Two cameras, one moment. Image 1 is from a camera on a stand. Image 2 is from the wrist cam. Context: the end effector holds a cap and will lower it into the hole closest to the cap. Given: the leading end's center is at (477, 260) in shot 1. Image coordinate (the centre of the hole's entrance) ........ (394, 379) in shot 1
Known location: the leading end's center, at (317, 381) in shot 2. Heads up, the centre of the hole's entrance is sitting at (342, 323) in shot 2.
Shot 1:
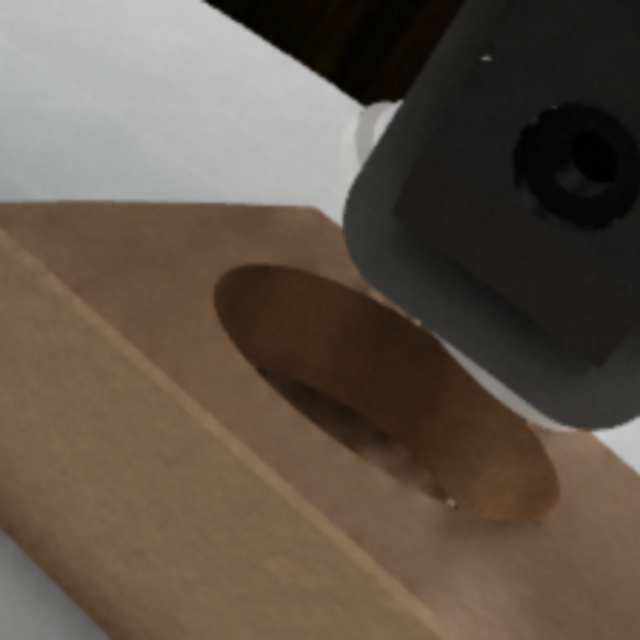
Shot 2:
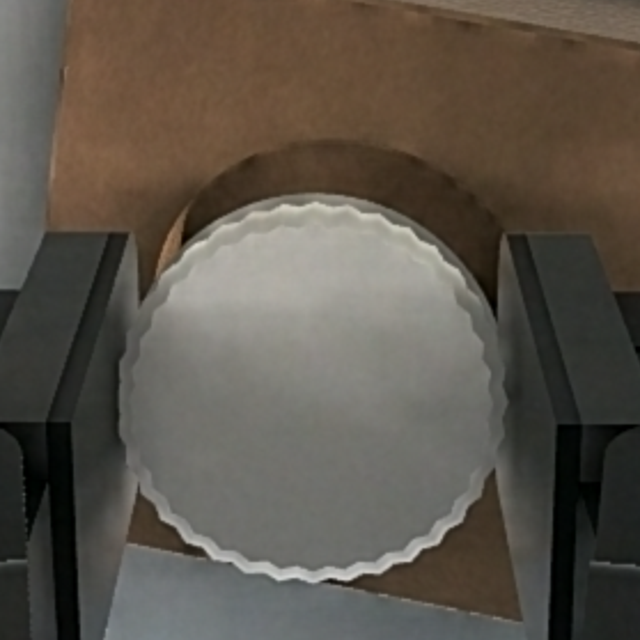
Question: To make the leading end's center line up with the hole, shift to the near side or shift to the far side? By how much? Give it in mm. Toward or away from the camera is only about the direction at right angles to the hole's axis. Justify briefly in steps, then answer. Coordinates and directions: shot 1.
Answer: Shot 1: leading end at (477, 260), hole at (394, 379)
Shot 2: leading end at (317, 381), hole at (342, 323)
Let g be the gap along the axis, d the offset away from shot 1's camera, and s the offset to the right in shot 1
s ≈ -0.2 mm
In shot 1 it looks 11.6 mm out along the axis: 0.94 g + 0.33 d = 11.6
In shot 2 it looks -0.4 mm across the axis (right is positive): -0.92 d - 0.4 s = -0.4
Solving: g = 12.2 mm, d = 0.5 mm
Answer: 0.5 mm to the near side
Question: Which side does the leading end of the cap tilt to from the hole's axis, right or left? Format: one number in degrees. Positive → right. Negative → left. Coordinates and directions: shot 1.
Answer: -18
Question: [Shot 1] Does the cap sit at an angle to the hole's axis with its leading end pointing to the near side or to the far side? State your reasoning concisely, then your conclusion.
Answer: If it were straight, the cap would be seen about 79° from end-on
It's seen about 70° from end-on
Its tail end leans 79 - 70 = 9° to the near side, so its leading end points to the far side
Answer: far side
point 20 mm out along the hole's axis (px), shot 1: (536, 184)
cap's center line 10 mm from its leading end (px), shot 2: (316, 393)
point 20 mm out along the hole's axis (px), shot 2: (309, 419)
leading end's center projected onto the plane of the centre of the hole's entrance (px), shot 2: (337, 325)
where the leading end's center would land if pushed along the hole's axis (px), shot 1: (393, 376)
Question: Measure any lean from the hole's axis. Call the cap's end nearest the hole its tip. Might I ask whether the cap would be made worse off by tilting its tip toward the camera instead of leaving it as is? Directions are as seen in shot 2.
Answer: No
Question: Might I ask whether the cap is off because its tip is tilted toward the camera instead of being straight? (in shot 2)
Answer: No
